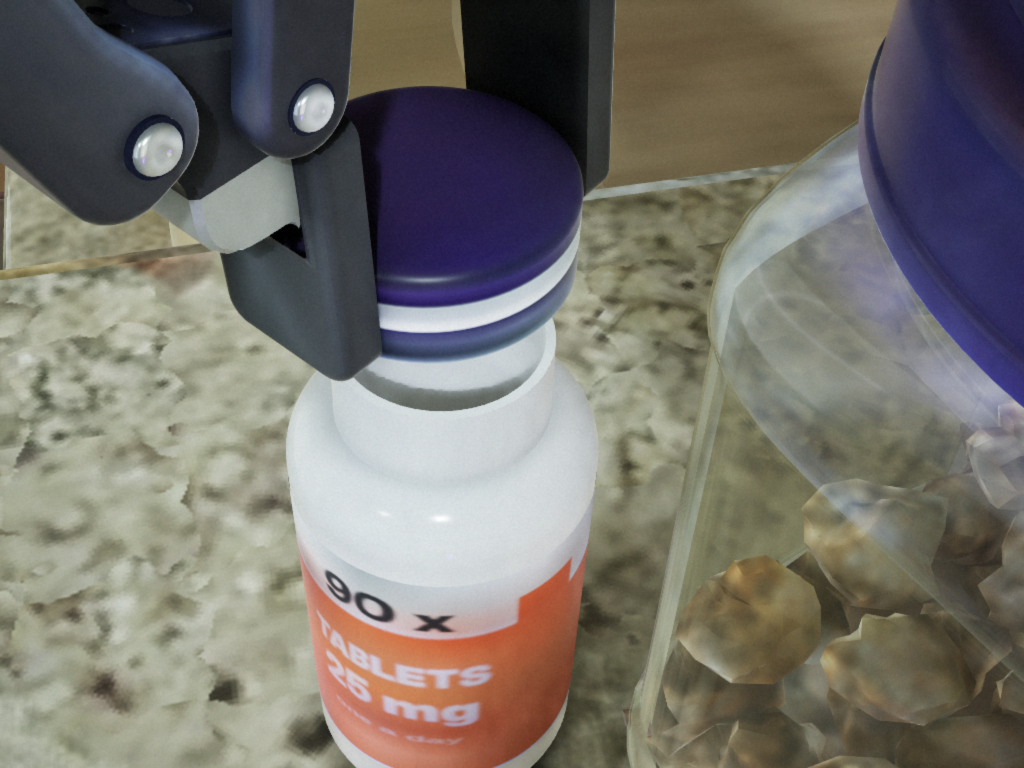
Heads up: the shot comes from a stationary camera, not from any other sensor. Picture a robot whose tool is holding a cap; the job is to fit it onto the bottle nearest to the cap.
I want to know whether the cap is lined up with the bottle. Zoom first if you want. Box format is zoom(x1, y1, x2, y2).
zoom(170, 0, 730, 560)
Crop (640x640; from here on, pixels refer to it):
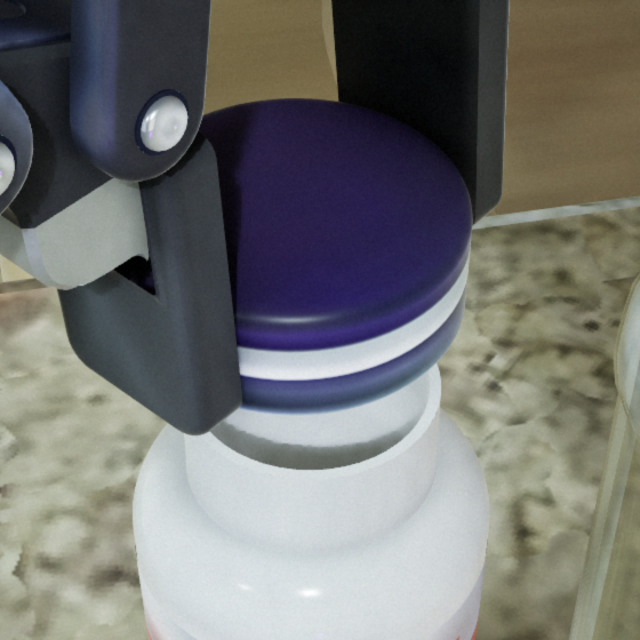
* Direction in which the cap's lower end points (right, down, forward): [-0.02, 0.67, 0.74]
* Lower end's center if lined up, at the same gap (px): (309, 269)
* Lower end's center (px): (296, 295)
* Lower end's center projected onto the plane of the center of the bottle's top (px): (299, 407)
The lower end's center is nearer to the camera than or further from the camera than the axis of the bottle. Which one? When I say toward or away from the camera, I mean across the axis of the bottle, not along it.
Nearer
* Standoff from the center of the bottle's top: 19.0 mm
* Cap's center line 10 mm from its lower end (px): (294, 230)
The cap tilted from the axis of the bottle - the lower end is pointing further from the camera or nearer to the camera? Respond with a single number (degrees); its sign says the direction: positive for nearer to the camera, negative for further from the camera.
-1
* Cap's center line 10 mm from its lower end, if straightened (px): (295, 229)
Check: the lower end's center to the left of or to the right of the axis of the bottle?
Left
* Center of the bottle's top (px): (311, 381)
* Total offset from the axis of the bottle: 5.0 mm
